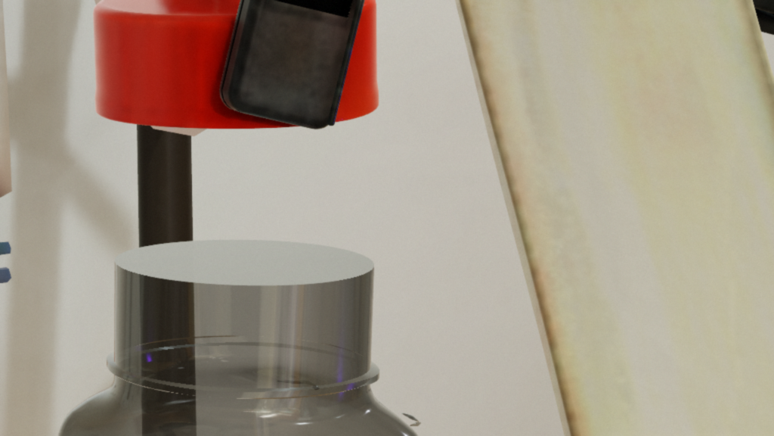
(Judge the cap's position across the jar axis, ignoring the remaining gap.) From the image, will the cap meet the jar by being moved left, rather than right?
No

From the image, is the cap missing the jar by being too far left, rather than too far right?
Yes

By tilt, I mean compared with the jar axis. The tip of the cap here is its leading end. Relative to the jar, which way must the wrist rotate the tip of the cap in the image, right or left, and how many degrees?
Left, 3 degrees

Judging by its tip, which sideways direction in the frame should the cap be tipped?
Left

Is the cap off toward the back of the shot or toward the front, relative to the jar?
Toward the back

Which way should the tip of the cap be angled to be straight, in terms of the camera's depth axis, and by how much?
Toward the camera, 2°

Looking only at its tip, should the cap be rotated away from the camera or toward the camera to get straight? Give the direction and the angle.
Toward the camera, 2°
